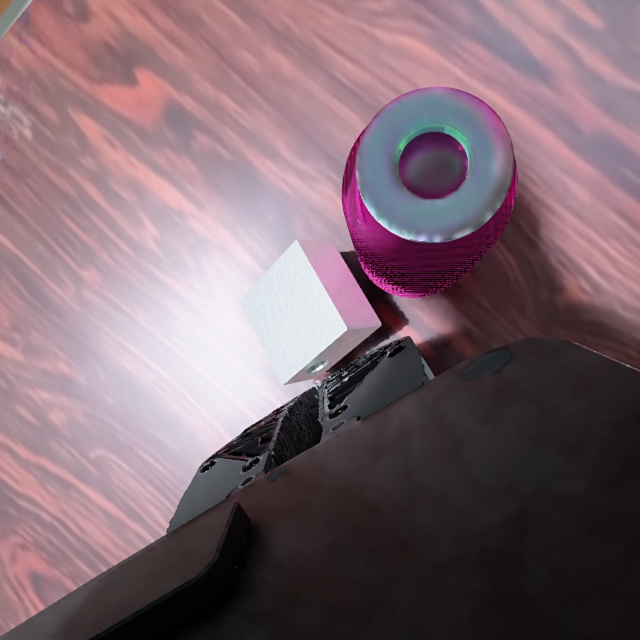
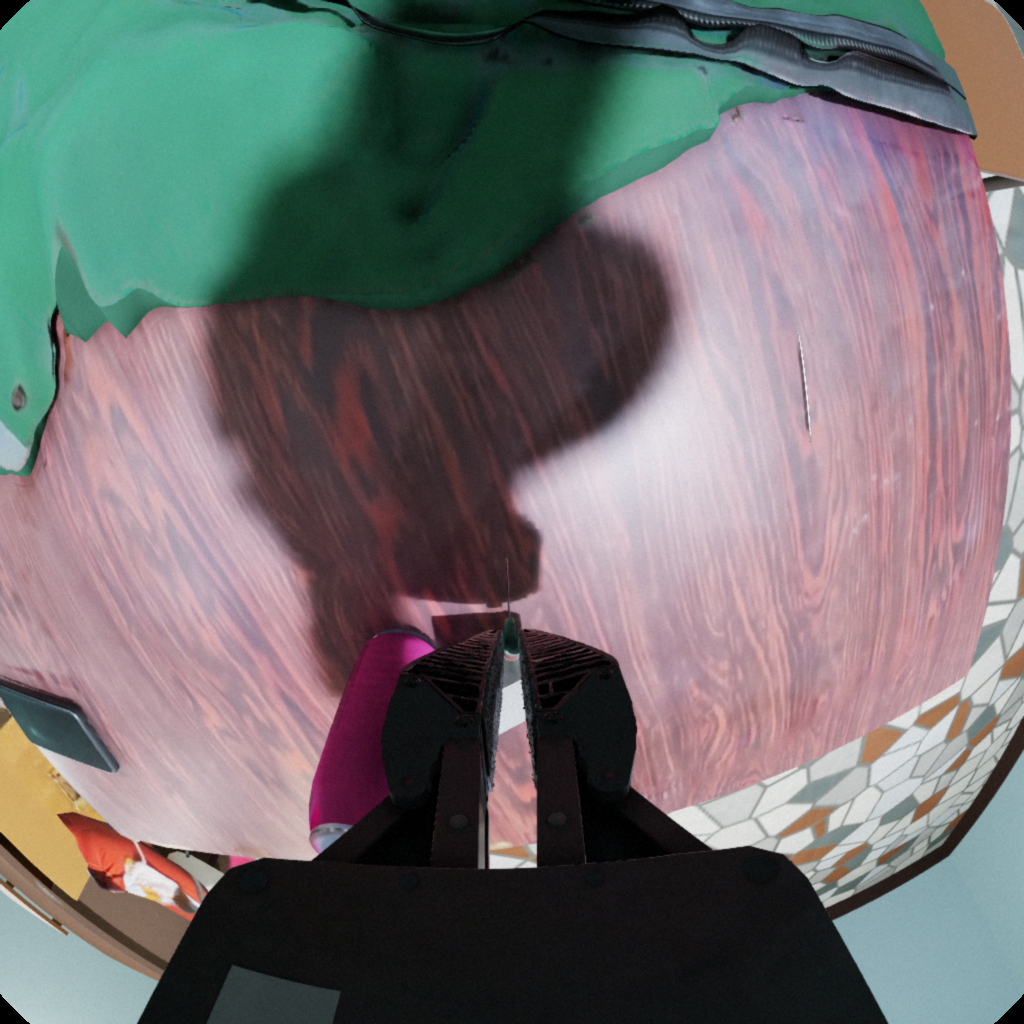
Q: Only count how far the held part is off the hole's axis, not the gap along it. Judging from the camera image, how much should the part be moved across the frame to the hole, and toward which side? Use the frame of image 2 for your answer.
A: 1 mm toward the left

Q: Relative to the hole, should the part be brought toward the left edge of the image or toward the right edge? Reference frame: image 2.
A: It should be brought toward the left edge.

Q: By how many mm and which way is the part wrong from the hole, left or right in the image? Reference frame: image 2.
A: 1 mm right

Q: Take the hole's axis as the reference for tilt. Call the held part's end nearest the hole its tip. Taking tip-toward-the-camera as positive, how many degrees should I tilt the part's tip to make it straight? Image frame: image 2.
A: -2 degrees

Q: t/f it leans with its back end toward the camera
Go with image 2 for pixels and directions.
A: false

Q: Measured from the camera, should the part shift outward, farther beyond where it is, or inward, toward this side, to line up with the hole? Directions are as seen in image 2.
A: Inward

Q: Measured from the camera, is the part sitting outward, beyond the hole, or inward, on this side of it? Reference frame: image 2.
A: Outward
